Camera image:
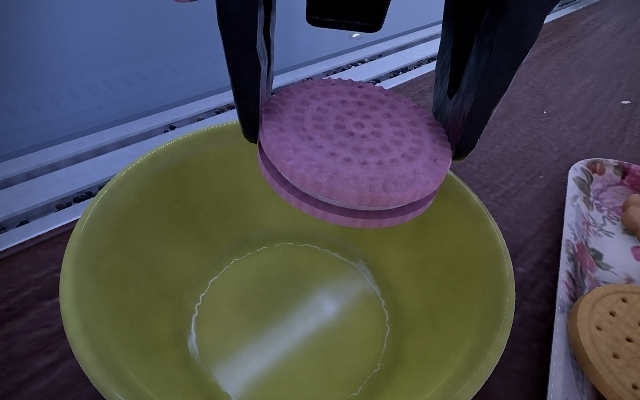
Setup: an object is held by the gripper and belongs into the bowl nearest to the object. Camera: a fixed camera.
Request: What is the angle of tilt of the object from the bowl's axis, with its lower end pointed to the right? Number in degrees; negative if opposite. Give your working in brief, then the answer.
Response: Lower end at [348, 162]
10 mm back along its center line: [357, 130]
If it were straight, that would be at [353, 129]
The difference has a component of 3.7 px to the right
At about 4.08 px/mm, that's 3.7 / 4.08 = 0.9 mm
Its rear end leans asin(0.9 / 10) = 5° that way, so its lower end points to the left
Final answer: -5
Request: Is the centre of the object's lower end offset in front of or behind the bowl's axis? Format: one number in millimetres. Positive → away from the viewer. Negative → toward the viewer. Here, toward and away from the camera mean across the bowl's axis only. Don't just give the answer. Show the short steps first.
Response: Lower end at [348, 162], bowl at [297, 222]
Gap along the axis ≈ 17.0 mm
Pushed straight in, it lands at [341, 209]
Its miss has a component of 17.3 px away from the viewer
Scale that way ≈ 2.44 px/mm
Offset = 17.3 / 2.44 = 7.1 mm
Final answer: 7.1
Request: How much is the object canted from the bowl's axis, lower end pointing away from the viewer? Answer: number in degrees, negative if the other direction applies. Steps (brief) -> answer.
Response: If it were straight, the object would be seen about 54° from end-on
It's seen about 52° from end-on
Its rear end leans 54 - 52 = 2° toward the viewer, so its lower end points away from the viewer
Final answer: 2
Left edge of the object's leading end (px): [259, 146]
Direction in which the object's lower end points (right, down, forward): [-0.16, 0.70, 0.69]
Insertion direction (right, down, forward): [-0.07, 0.75, 0.66]
